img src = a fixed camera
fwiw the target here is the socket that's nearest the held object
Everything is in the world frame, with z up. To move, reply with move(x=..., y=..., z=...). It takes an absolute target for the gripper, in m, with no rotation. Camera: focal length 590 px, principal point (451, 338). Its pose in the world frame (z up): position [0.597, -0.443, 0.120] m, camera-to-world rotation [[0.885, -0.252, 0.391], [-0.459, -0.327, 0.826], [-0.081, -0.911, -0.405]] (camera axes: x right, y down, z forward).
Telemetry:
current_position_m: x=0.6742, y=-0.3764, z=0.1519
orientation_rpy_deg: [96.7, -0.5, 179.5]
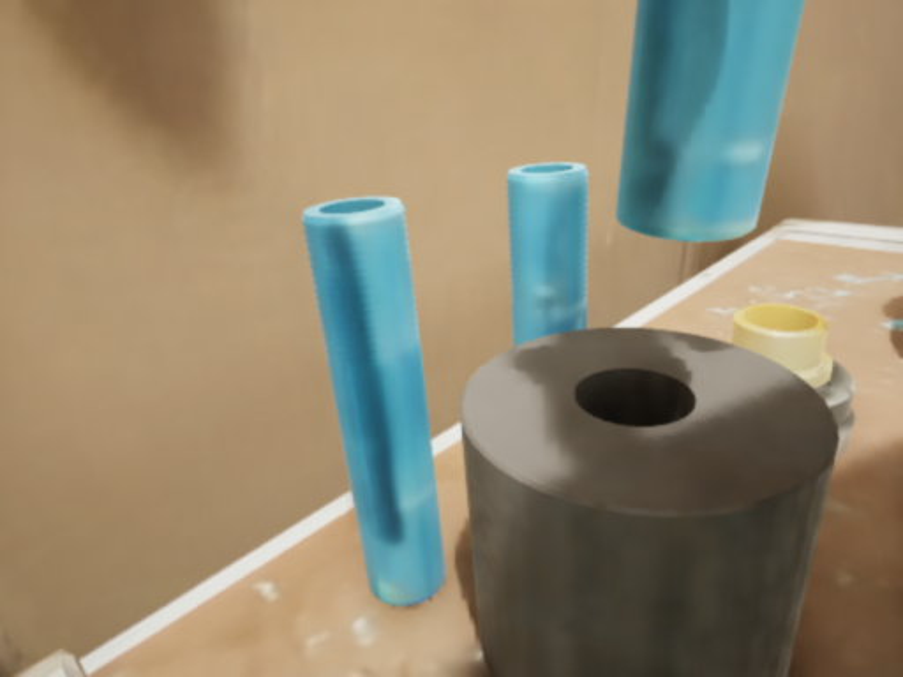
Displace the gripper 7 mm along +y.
move(x=0.6742, y=-0.3694, z=0.1519)

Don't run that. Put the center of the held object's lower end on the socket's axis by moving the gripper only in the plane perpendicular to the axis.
move(x=0.6710, y=-0.3706, z=0.1519)

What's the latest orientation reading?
[96.7, -0.5, 179.5]
